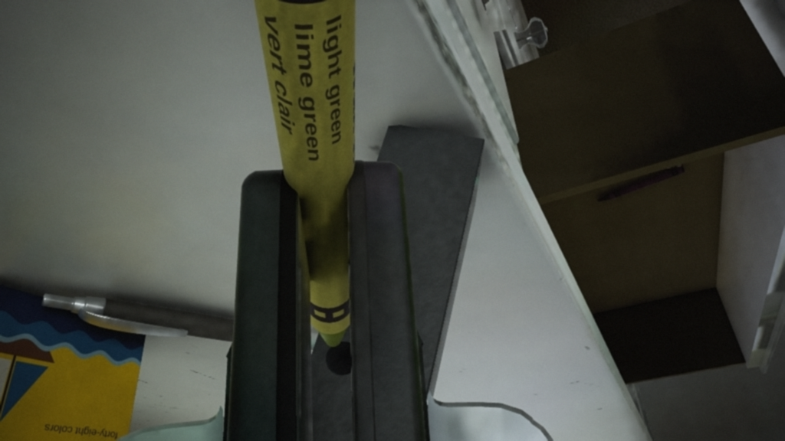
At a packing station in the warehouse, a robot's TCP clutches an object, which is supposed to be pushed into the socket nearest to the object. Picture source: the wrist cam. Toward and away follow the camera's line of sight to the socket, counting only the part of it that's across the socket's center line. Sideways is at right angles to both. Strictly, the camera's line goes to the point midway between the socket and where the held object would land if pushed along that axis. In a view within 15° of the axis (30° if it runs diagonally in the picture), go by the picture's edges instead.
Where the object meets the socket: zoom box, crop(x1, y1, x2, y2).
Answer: crop(250, 251, 440, 441)
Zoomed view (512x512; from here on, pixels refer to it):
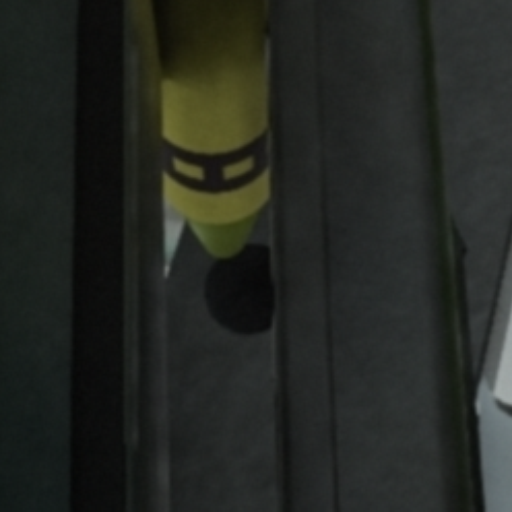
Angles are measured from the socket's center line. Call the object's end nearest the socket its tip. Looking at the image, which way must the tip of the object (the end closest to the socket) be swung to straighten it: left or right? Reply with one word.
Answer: right
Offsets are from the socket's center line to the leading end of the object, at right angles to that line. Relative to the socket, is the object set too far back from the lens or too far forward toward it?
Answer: Too far forward toward the lens, 3.5 mm.
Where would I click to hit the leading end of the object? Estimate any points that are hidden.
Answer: (224, 239)
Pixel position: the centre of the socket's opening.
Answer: (250, 288)
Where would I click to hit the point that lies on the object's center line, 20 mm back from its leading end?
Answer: (215, 125)
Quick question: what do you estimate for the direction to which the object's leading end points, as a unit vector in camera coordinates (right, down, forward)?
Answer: [-0.06, 0.53, 0.85]
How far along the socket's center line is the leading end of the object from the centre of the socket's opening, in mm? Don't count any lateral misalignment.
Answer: 22.1 mm
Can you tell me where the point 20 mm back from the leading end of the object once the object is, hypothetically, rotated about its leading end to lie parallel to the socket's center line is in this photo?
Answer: (180, 129)
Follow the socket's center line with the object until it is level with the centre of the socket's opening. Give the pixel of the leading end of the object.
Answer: (260, 327)
